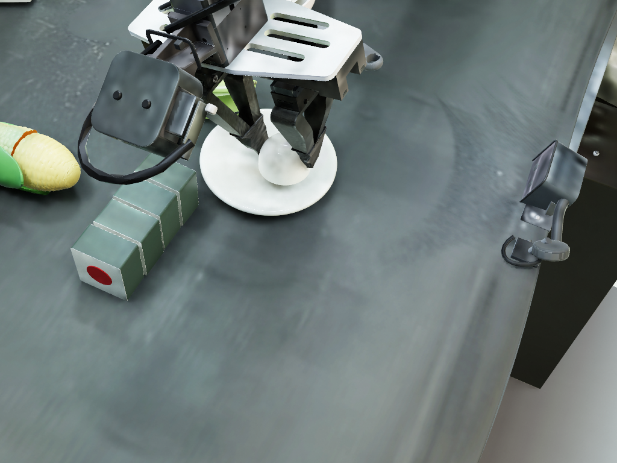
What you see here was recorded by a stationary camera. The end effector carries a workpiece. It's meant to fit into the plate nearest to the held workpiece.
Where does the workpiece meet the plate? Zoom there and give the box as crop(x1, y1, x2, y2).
crop(100, 50, 400, 350)
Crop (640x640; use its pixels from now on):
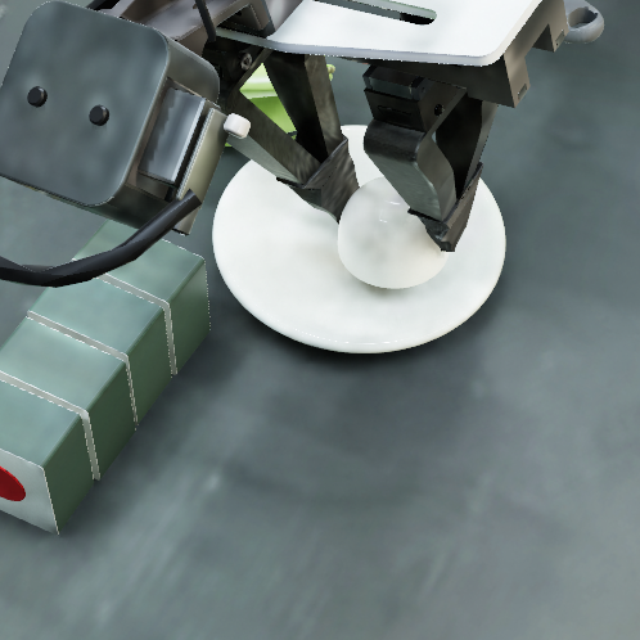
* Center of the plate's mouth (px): (361, 232)
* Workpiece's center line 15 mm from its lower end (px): (394, 217)
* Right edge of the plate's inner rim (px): (492, 238)
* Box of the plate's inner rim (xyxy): [232, 136, 491, 335]
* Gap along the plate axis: 1.5 mm
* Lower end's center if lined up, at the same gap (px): (361, 229)
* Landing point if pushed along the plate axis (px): (393, 249)
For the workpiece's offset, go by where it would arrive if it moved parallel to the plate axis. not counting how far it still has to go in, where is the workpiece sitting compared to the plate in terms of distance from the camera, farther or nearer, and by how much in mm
nearer, 7.2 mm
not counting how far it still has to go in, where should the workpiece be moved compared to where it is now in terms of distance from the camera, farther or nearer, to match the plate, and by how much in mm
farther, 7.2 mm
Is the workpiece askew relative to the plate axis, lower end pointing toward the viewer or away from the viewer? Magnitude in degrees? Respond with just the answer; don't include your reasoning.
1 deg toward
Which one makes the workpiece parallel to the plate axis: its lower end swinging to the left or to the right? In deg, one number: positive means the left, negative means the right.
1
